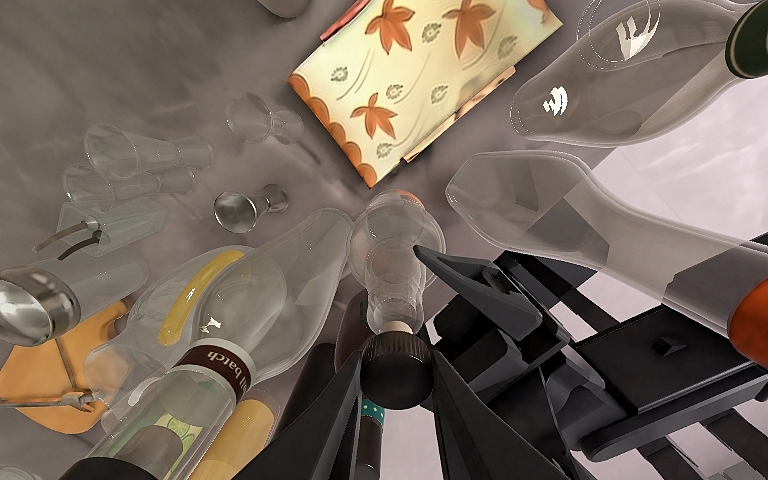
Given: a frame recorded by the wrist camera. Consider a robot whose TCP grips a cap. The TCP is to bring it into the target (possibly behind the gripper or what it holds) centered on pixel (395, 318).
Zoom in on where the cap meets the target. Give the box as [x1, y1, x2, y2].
[320, 270, 470, 420]
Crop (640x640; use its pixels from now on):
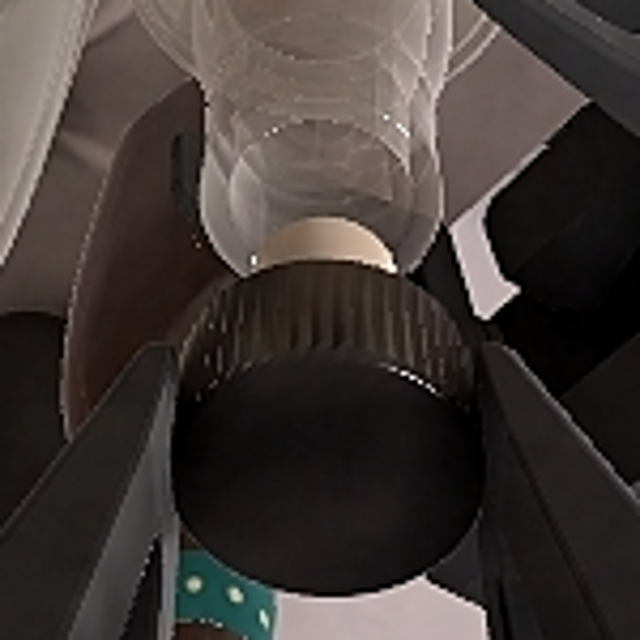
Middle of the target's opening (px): (320, 205)
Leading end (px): (323, 270)
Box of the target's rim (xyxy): [227, 123, 413, 282]
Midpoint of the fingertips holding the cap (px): (325, 396)
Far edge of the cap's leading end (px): (323, 327)
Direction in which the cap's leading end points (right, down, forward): [0.03, -0.33, 0.94]
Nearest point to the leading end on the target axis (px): (320, 286)
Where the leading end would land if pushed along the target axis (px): (323, 190)

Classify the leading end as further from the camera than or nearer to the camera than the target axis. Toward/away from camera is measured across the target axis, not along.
Nearer

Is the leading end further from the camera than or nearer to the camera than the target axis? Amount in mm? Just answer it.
Nearer, 2 mm
